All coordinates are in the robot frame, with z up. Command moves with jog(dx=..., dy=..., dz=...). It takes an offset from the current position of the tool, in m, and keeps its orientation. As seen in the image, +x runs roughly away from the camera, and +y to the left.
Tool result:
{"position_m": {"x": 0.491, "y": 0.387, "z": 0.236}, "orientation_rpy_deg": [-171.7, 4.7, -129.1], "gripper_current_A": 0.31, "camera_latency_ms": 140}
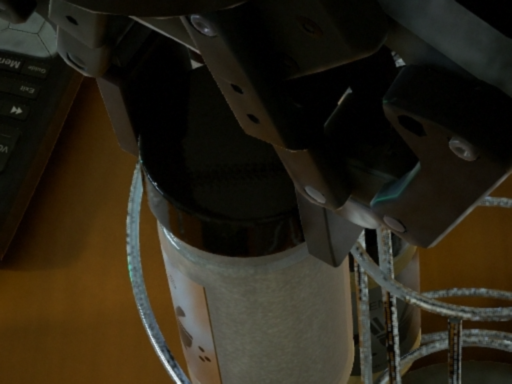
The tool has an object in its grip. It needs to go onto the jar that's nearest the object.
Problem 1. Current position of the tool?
{"x": 0.491, "y": 0.387, "z": 0.236}
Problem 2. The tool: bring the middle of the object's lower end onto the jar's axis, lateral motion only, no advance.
jog(dx=0.001, dy=0.000, dz=0.000)
